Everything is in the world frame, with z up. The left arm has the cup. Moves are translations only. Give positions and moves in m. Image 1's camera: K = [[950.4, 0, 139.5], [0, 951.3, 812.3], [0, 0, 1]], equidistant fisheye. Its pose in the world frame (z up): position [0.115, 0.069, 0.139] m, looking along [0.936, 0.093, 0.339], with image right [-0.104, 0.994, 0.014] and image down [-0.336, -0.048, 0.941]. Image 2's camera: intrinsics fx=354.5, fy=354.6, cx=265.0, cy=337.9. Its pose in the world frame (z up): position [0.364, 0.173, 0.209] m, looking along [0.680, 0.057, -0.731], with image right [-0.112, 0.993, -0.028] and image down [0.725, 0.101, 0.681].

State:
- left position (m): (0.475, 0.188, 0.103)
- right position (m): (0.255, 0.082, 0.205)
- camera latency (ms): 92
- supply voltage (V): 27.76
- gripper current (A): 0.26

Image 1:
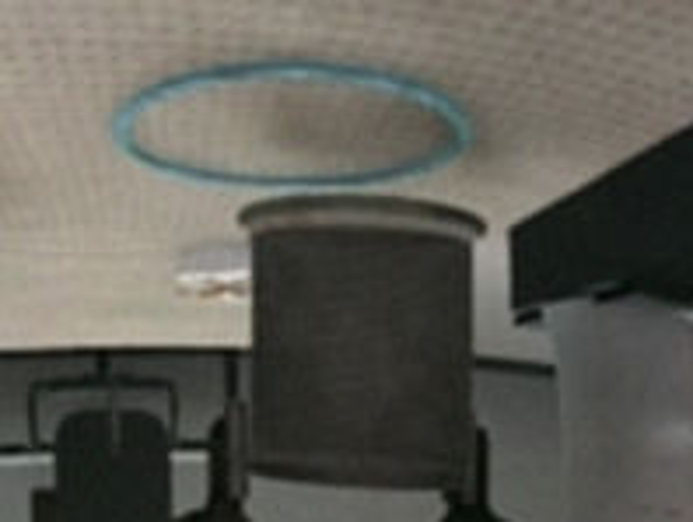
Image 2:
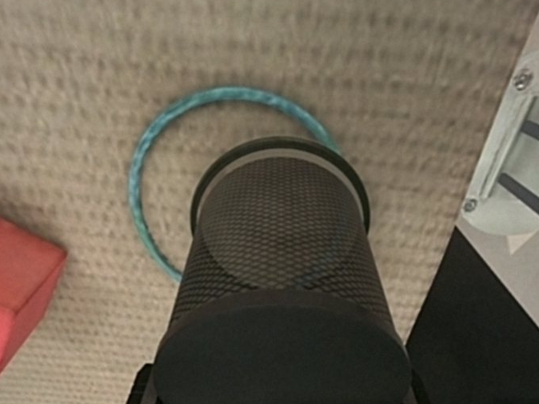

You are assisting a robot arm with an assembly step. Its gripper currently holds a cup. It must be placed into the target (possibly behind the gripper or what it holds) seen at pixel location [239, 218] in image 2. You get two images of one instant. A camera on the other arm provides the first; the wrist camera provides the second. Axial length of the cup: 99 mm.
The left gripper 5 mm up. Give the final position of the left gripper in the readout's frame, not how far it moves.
(0.475, 0.188, 0.108)
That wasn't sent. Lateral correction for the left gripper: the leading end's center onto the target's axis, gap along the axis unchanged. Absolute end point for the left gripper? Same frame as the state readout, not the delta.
(0.487, 0.166, 0.103)
